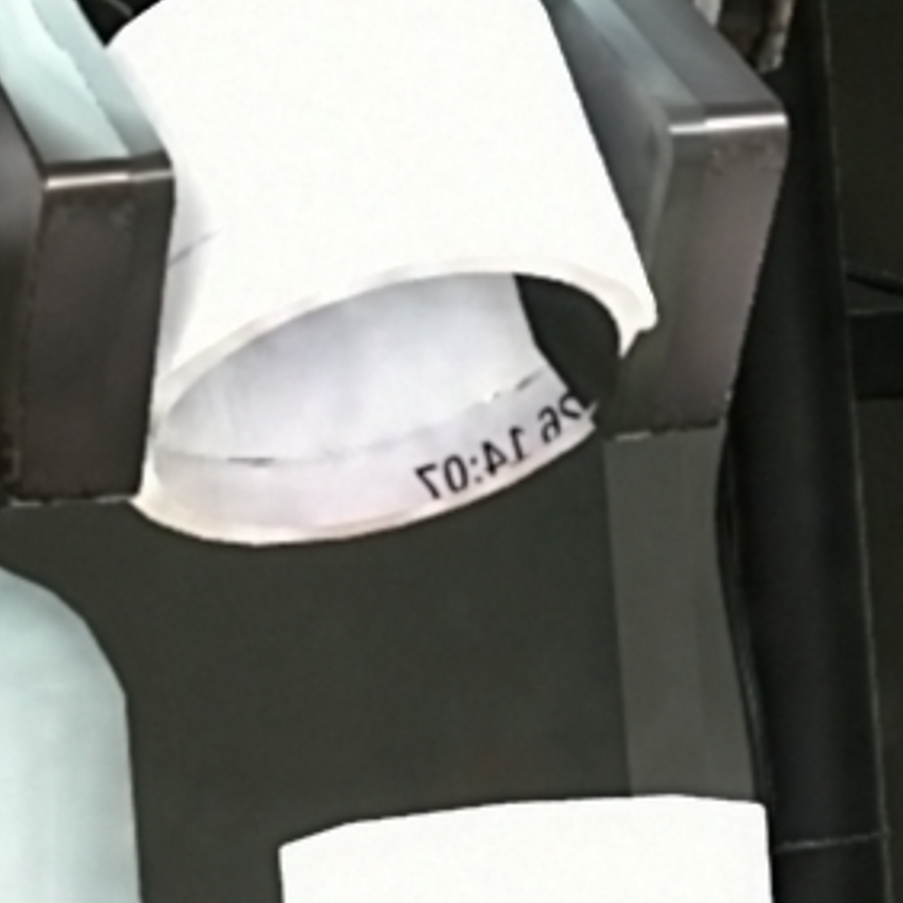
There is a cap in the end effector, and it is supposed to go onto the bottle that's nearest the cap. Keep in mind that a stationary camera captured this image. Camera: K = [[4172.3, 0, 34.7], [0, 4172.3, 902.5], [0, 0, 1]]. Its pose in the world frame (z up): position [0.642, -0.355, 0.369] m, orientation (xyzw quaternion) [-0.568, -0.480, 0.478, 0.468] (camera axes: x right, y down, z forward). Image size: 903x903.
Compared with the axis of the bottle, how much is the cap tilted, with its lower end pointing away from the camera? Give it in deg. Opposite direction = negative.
-27
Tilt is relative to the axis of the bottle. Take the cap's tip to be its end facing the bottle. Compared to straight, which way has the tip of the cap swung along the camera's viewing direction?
Toward the camera
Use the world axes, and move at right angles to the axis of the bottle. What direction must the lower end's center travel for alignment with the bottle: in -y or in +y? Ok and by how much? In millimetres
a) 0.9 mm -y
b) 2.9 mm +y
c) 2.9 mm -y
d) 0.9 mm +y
b
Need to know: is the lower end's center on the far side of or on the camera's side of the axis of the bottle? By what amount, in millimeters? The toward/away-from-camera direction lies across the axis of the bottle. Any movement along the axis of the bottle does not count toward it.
Far side, 14.1 mm
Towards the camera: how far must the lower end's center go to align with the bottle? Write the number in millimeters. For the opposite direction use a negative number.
+14.1
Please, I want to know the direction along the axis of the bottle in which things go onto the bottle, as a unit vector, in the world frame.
[0.00, 0.00, -1.00]
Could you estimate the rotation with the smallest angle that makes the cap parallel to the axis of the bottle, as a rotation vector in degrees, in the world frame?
[-6, 28, 0]
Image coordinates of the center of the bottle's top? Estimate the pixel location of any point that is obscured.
(521, 827)
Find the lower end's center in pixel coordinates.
(387, 408)
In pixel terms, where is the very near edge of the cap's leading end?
(346, 279)
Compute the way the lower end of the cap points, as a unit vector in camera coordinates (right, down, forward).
[0.22, 0.90, -0.37]
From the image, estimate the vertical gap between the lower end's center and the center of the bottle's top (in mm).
23.0 mm
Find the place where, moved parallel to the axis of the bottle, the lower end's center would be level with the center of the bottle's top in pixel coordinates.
(421, 811)
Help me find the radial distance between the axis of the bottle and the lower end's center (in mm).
15.1 mm
